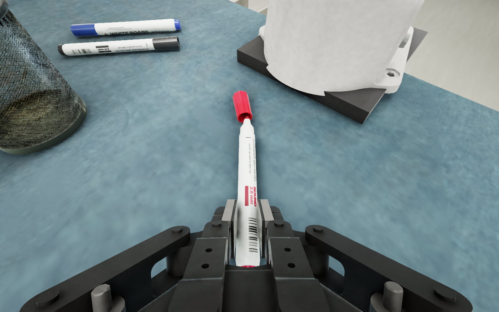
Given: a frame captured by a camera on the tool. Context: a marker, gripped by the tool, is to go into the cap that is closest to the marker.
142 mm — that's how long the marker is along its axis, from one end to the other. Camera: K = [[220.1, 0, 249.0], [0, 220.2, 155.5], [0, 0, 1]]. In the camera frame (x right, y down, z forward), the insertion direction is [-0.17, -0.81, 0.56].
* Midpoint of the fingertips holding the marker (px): [247, 216]
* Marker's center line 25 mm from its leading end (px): [247, 135]
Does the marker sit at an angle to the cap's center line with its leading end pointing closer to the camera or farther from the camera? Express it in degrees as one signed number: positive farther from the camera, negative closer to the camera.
4
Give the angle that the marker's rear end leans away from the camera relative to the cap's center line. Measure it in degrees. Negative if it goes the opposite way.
-4
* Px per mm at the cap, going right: 1.0
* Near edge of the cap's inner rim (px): [243, 112]
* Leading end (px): [246, 116]
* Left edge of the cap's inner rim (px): [238, 119]
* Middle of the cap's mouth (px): [244, 117]
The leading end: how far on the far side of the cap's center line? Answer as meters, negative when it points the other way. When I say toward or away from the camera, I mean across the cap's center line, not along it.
-0.002
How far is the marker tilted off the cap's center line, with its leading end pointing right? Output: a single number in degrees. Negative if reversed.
8
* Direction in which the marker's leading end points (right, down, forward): [-0.01, -0.80, 0.61]
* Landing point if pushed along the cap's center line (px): [246, 115]
